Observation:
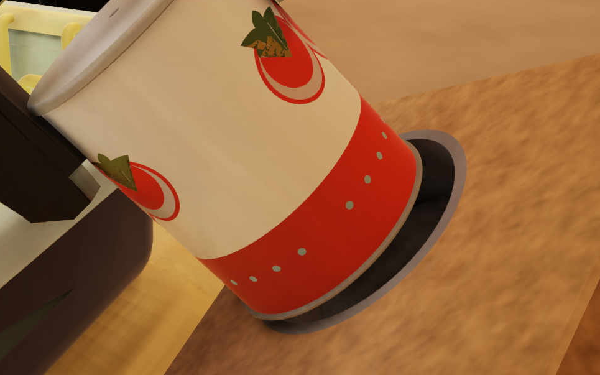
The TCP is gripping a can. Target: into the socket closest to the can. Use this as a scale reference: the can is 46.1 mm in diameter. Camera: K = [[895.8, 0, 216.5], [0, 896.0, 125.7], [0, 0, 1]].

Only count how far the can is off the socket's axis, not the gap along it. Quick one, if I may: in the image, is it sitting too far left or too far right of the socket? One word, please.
left
